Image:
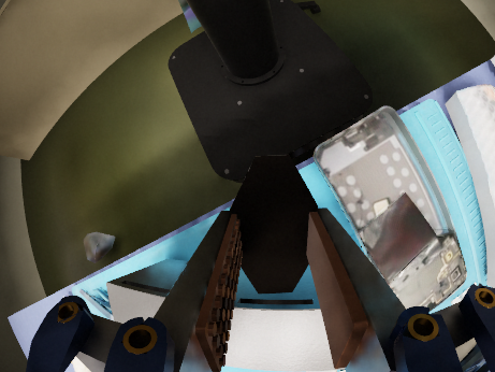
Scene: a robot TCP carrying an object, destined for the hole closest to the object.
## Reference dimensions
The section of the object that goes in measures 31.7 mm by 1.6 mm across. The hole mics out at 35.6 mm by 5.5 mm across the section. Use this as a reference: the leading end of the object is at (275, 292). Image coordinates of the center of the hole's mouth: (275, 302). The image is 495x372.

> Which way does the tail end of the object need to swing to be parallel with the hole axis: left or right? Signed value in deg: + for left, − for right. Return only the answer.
1
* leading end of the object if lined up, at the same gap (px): (275, 293)
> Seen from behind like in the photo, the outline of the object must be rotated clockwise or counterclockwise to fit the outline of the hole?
clockwise
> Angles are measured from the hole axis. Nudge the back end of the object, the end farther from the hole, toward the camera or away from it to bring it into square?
Away from it
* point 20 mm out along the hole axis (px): (274, 262)
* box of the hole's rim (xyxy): [237, 298, 313, 304]
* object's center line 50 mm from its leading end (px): (273, 192)
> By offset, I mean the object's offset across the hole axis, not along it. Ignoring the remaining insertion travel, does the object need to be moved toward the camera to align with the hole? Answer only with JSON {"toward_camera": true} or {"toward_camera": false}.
{"toward_camera": true}
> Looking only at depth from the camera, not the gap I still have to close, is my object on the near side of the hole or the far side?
It's on the far side.
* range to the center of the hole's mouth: 10.9 cm
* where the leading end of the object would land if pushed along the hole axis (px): (275, 300)
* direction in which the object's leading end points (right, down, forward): [0.05, 0.96, 0.28]
